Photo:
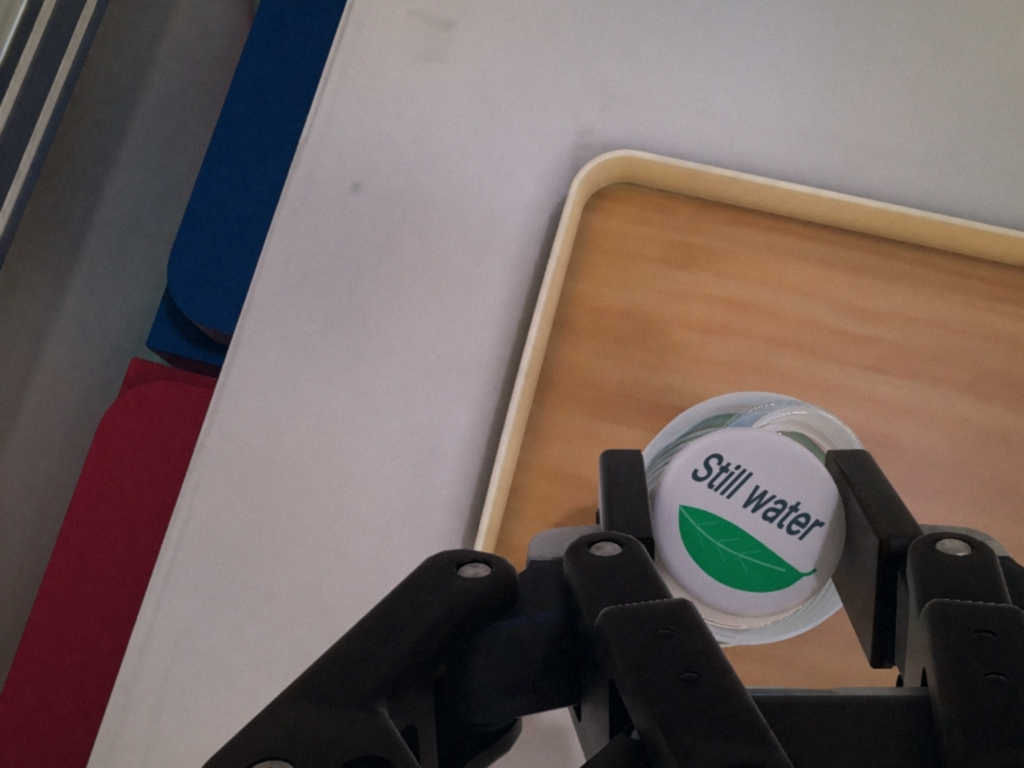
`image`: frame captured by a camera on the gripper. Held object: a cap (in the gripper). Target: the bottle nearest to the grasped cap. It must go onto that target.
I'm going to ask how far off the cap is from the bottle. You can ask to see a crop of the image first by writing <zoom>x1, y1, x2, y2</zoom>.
<zoom>480, 248, 1000, 768</zoom>
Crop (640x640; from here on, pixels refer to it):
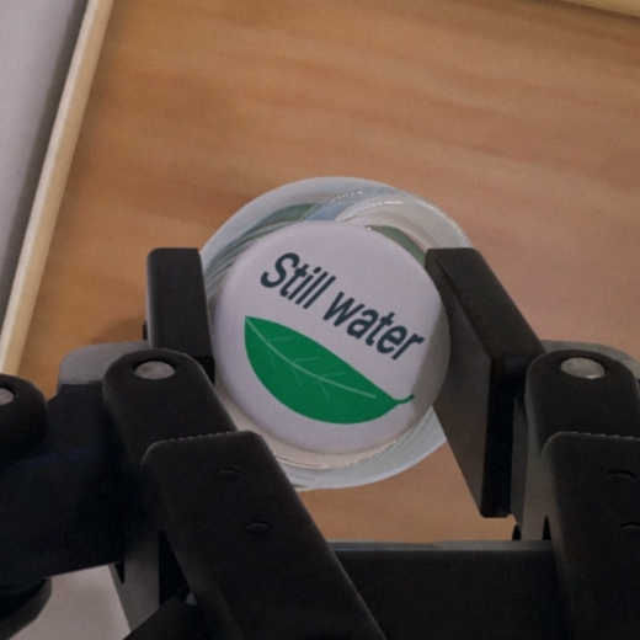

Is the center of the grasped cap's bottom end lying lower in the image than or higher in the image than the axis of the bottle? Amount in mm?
14.0 mm lower

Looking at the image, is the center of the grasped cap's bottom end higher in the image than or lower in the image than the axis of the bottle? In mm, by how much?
14.0 mm lower

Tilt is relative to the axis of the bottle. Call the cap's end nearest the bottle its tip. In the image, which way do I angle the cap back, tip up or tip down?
Tip up

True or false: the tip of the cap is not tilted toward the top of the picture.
True

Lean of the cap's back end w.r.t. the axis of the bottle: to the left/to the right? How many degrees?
0.5° right

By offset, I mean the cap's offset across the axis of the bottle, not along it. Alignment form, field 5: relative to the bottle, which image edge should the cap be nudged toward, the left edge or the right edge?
Right edge
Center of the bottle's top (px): (396, 273)
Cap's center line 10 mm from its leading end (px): (325, 340)
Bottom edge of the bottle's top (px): (401, 355)
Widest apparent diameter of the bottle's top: 168 px
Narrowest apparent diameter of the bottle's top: 158 px
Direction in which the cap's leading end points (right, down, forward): [0.05, 0.28, 0.96]
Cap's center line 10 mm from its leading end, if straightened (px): (324, 343)
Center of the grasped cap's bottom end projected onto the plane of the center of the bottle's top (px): (300, 363)
